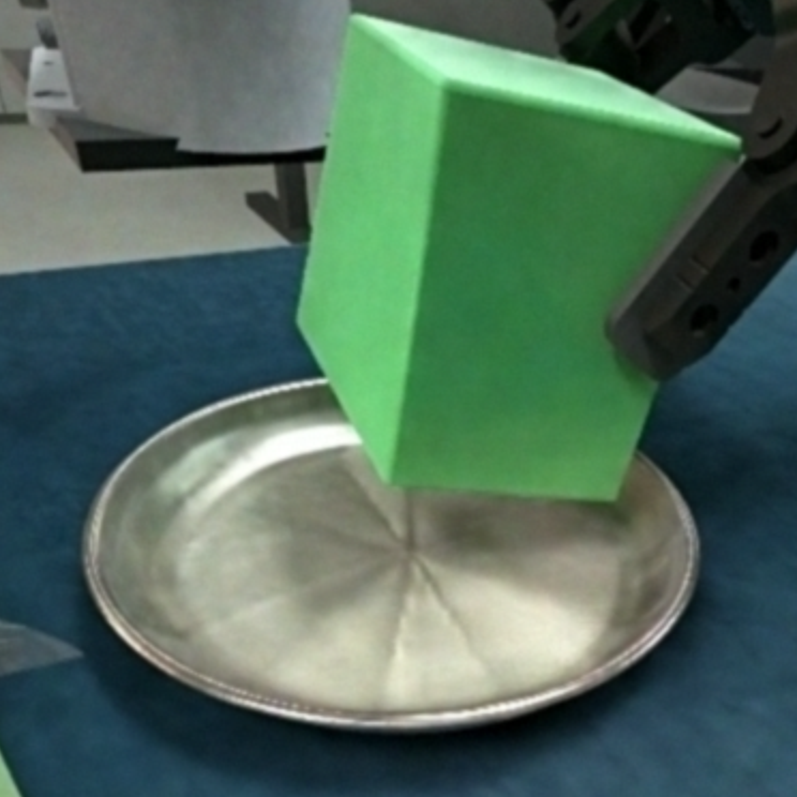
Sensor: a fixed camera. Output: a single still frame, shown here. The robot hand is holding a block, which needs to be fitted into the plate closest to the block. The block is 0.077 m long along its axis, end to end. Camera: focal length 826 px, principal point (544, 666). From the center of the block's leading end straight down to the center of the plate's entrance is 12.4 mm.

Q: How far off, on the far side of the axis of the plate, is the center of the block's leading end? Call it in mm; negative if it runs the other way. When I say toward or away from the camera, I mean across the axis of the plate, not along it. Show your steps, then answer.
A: Lower end at (452, 412), plate at (407, 506)
Gap along the axis ≈ 12.4 mm
Pushed straight in, it lands at (451, 456)
Its miss has a component of 51.7 px away from the camera
Scale that way ≈ 2.21 px/mm
Offset = 51.7 / 2.21 = 23.4 mm
=> 23.4
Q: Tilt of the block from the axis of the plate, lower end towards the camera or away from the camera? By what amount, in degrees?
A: towards, 1°
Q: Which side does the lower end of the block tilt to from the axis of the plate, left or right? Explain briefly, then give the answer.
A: Lower end at (452, 412)
50 mm back along its center line: (520, 200)
If it were straight, that would be at (459, 187)
The difference has a component of 62.0 px right
At about 4.83 px/mm, that's 62.0 / 4.83 = 12.8 mm
Its back end leans asin(12.8 / 50) = 15° that way, so its lower end points left
=> left
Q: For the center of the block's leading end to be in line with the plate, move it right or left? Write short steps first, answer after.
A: Lower end at (452, 412), plate at (407, 506)
Gap along the axis ≈ 12.4 mm
Pushed straight in, it lands at (451, 456)
Its miss has a component of 43.5 px right
Scale that way ≈ 4.09 px/mm
Offset = 43.5 / 4.09 = 10.6 mm
=> left
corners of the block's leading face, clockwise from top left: (294, 323), (502, 357), (616, 504), (382, 491)
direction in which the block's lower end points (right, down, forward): [-0.35, 0.70, 0.62]
